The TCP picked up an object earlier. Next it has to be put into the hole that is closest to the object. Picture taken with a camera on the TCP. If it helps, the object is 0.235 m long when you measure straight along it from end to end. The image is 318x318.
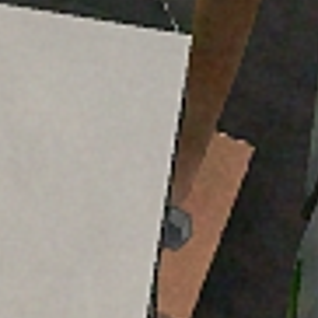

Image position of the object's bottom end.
(173, 190)
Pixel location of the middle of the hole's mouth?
(170, 227)
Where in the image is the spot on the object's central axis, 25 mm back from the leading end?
(179, 165)
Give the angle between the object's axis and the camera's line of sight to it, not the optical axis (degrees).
7
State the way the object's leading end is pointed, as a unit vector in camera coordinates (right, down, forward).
[-0.06, 0.15, 0.99]
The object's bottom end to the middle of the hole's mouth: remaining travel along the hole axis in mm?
Can't tell exactly from nearly end-on: probably 0 to 20 mm. A look from the side would help.
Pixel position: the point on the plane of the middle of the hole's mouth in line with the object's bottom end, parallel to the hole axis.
(172, 191)
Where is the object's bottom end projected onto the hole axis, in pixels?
(170, 226)
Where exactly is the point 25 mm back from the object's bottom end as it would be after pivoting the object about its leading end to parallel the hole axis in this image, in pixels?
(182, 167)
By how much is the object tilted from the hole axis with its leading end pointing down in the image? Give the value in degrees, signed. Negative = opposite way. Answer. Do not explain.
0
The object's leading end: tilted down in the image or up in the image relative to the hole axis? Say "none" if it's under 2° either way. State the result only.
none
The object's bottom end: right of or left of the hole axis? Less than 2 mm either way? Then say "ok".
ok
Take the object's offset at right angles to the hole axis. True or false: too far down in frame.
False
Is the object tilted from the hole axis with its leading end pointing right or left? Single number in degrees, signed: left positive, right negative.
-1
